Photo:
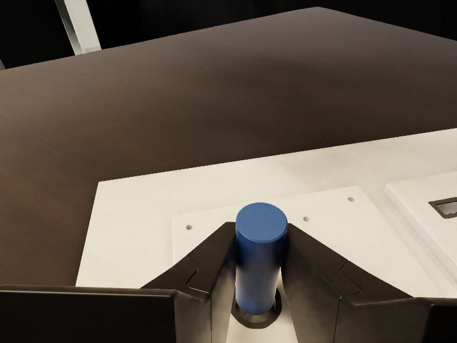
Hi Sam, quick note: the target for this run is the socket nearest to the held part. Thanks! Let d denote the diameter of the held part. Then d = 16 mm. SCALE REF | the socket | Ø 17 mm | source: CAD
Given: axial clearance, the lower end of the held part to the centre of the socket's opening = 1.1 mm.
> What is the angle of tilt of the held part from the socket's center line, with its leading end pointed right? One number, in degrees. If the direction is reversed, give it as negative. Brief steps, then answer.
Leading end at [254, 296]
30 mm back along its center line: [258, 255]
If it were straight, that would be at [256, 255]
The difference has a component of 2.4 px right
At about 2.86 px/mm, that's 2.4 / 2.86 = 0.8 mm
Its back end leans asin(0.8 / 30) = 2° that way, so its leading end points left
Final answer: -2
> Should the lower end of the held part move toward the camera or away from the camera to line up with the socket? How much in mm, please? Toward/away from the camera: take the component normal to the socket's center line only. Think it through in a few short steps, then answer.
Leading end at [254, 296], socket at [255, 301]
Gap along the axis ≈ 1.1 mm
Pushed straight in, it lands at [254, 297]
Its miss has a component of 3.8 px away from the camera
Scale that way ≈ 2.34 px/mm
Offset = 3.8 / 2.34 = 1.6 mm
Final answer: toward, 1.6 mm
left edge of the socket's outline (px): [234, 299]
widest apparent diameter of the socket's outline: 42 px
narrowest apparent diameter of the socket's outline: 40 px
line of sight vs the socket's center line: 25°
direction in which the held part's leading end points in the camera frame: [0.02, 0.76, 0.66]
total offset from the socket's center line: 1.6 mm
